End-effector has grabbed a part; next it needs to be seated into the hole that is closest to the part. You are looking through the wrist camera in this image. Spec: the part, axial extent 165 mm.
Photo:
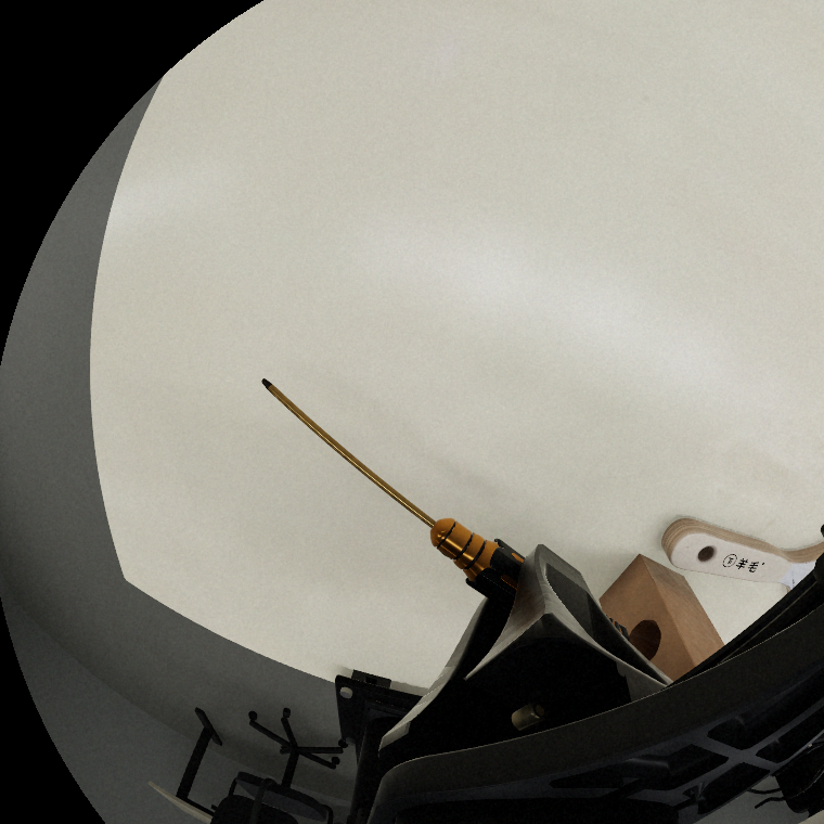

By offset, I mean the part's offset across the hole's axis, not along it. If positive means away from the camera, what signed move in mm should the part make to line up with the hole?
+16 mm

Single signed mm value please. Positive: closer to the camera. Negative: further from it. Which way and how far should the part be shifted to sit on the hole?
-16

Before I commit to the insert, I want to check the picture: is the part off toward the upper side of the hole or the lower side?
It's off toward the lower side in the picture.

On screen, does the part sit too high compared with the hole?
No

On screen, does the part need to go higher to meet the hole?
Yes

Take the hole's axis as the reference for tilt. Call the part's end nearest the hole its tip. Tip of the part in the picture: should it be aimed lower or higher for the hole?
higher

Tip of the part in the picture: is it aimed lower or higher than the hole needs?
lower
